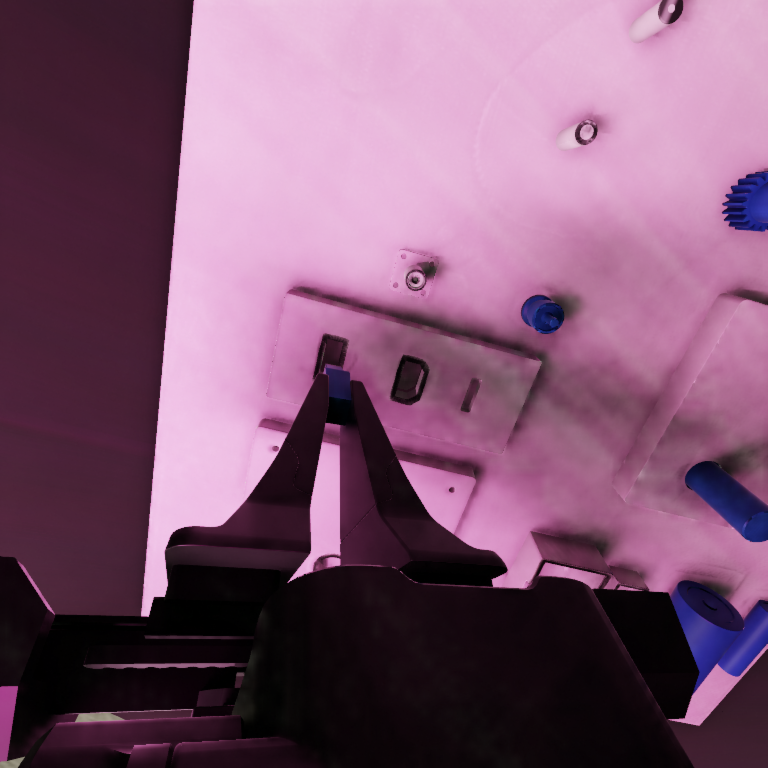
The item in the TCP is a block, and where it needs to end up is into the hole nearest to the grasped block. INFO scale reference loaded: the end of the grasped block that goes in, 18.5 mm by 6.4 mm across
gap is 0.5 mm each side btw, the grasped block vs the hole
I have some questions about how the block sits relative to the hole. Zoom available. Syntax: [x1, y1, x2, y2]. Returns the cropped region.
[270, 260, 420, 410]
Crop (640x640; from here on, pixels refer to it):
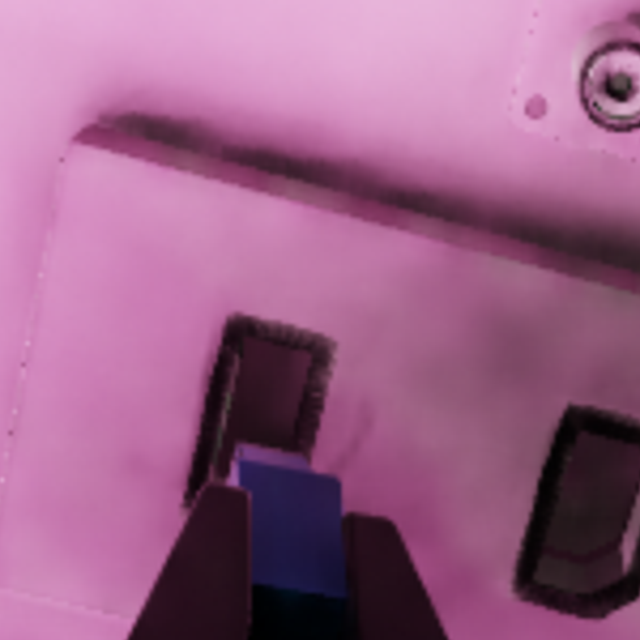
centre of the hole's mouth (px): (256, 430)
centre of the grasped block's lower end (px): (248, 540)
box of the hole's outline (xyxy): [201, 334, 313, 523]
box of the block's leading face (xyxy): [194, 441, 304, 634]
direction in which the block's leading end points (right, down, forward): [-0.22, -0.32, 0.92]
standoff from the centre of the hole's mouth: 20.4 mm
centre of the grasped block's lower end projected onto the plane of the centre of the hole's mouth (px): (272, 464)
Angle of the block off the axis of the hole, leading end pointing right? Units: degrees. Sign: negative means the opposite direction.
-11
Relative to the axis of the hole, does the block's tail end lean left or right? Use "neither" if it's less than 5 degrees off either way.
right
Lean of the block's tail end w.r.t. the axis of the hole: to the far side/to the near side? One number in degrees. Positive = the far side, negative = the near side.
-8
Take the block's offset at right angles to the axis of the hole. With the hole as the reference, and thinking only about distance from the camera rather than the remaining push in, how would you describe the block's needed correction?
Closer to the camera
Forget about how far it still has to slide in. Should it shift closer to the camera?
Yes
